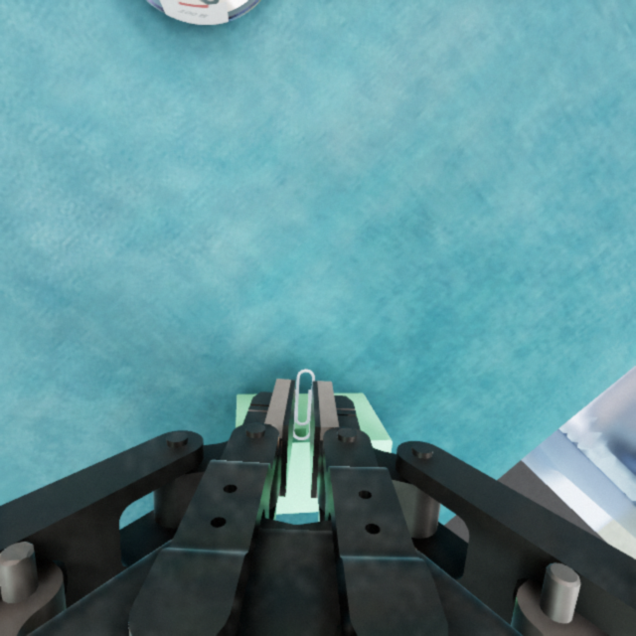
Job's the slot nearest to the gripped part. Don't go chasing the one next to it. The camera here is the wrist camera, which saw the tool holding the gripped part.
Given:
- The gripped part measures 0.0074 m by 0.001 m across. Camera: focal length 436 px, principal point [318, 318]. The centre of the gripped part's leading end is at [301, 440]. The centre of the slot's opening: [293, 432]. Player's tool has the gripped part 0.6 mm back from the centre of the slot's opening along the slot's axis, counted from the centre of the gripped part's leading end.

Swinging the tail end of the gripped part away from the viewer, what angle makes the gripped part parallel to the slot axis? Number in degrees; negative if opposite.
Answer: 1
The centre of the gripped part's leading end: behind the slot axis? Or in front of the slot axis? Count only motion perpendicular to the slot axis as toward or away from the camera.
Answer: In front
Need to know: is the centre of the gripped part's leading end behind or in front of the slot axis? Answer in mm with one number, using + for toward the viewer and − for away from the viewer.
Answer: 5.9
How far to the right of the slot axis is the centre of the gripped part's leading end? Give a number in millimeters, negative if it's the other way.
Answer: 3.0
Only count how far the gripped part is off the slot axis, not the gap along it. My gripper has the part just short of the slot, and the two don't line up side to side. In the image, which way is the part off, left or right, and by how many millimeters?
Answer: Right, 3.0 mm
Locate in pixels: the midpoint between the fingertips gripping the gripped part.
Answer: [302, 414]
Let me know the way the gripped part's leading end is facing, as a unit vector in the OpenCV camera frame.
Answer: [-0.06, 0.96, 0.27]
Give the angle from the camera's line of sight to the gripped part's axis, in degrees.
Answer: 59°
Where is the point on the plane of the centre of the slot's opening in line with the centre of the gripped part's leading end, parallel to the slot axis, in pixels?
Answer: [301, 441]
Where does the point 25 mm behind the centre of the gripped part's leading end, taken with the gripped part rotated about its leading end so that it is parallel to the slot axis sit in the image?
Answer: [305, 376]
